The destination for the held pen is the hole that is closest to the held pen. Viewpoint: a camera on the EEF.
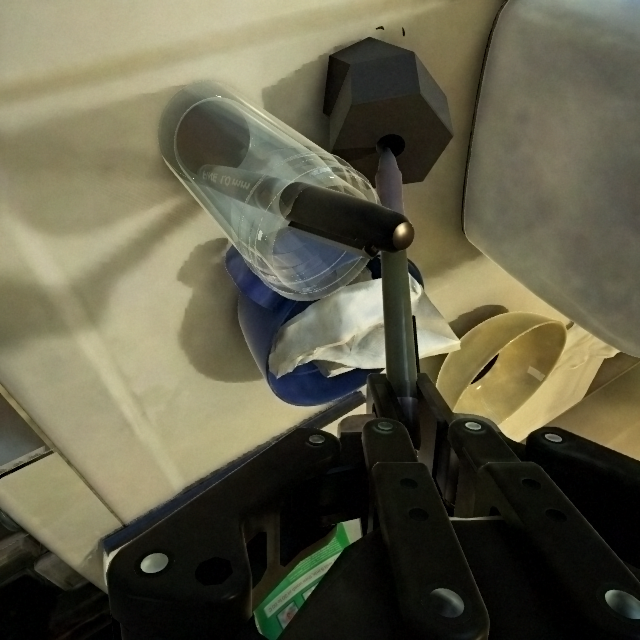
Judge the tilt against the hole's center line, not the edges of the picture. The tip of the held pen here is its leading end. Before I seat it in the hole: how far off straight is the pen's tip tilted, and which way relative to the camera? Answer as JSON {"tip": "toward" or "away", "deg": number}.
{"tip": "toward", "deg": 3.5}

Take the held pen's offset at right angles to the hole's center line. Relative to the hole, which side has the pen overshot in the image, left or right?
Left

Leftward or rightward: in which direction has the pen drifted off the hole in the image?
Leftward

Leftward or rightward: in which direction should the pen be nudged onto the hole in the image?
Rightward
